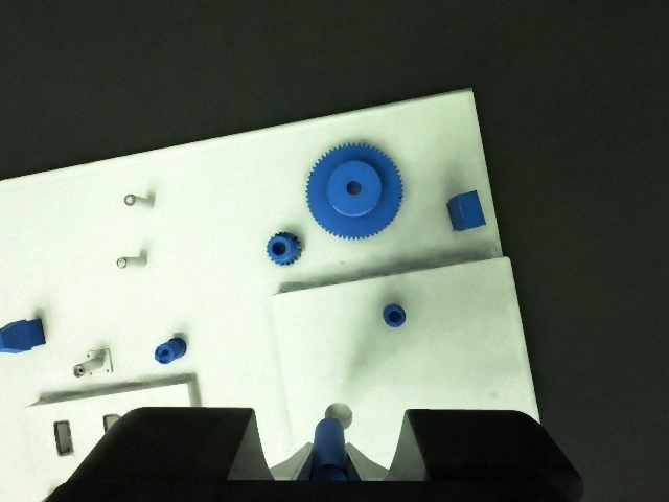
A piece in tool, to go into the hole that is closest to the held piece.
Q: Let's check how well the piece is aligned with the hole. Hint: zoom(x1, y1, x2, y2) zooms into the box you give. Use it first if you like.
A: zoom(250, 342, 410, 502)
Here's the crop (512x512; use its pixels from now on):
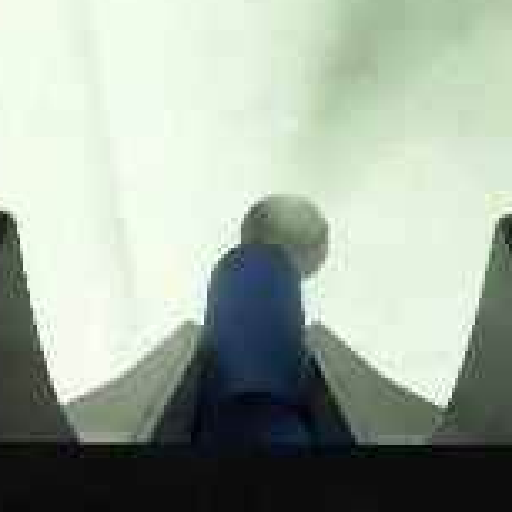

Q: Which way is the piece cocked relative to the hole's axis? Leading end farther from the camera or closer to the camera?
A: farther

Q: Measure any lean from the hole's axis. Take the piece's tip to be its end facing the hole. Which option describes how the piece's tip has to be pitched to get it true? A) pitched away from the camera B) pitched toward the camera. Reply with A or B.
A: B

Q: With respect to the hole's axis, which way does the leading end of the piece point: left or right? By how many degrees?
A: left, 3 degrees

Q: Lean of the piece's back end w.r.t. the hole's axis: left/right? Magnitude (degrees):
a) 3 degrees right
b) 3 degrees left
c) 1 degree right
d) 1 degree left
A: a

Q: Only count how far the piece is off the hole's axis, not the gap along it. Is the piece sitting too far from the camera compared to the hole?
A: No

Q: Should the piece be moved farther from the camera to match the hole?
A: Yes

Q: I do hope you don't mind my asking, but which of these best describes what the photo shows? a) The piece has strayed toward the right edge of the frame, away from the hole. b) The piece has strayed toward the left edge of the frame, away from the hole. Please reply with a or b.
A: b

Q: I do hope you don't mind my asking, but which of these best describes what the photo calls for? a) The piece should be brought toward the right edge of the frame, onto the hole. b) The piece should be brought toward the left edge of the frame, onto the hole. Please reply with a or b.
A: a
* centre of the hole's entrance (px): (284, 238)
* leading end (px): (254, 291)
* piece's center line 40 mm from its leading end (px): (253, 423)
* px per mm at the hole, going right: 5.2
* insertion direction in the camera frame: [0.06, 0.02, 1.00]
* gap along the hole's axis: 0.0272 m
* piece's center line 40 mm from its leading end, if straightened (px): (229, 475)
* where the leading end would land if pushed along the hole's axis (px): (265, 210)
